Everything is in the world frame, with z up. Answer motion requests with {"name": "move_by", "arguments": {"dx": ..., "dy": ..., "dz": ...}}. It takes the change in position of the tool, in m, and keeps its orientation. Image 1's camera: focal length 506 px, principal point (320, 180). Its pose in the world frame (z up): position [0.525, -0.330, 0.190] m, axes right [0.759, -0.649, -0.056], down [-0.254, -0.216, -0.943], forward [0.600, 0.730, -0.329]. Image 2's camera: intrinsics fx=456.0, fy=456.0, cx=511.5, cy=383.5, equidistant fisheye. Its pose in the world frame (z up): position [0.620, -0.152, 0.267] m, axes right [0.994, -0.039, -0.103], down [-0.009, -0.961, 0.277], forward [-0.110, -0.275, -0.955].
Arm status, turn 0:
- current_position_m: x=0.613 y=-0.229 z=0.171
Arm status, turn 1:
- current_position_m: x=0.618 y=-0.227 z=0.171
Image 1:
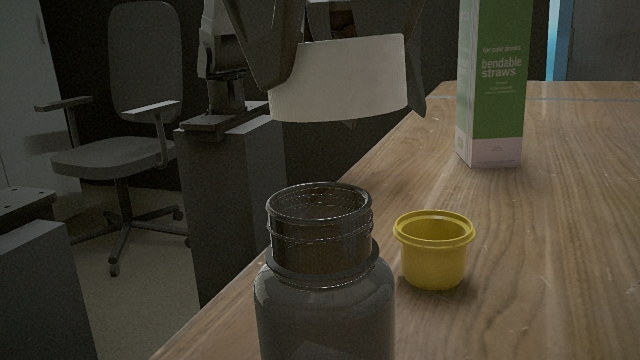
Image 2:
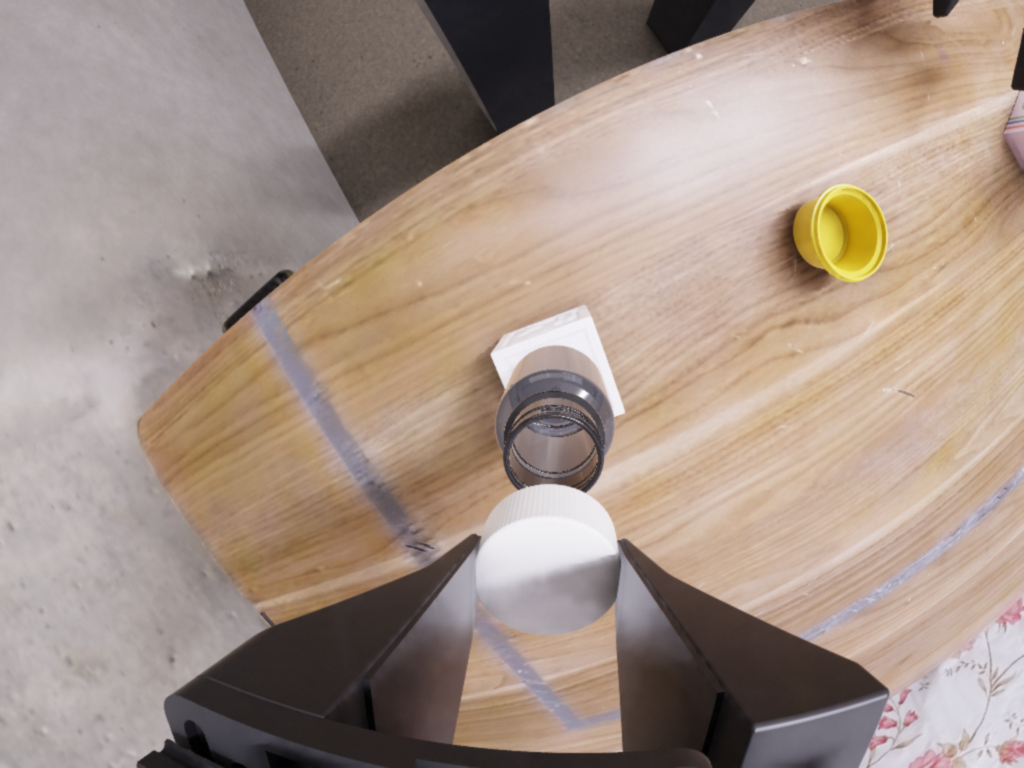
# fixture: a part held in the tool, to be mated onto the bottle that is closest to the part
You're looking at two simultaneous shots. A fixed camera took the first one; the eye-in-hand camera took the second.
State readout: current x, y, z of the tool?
x=0.618 y=-0.227 z=0.171
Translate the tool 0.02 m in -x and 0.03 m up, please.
{"name": "move_by", "arguments": {"dx": -0.020, "dy": 0.000, "dz": 0.030}}
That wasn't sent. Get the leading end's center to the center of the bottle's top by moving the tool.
{"name": "move_by", "arguments": {"dx": 0.001, "dy": 0.012, "dz": -0.029}}
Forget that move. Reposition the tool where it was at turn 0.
{"name": "move_by", "arguments": {"dx": -0.005, "dy": -0.002, "dz": 0.000}}
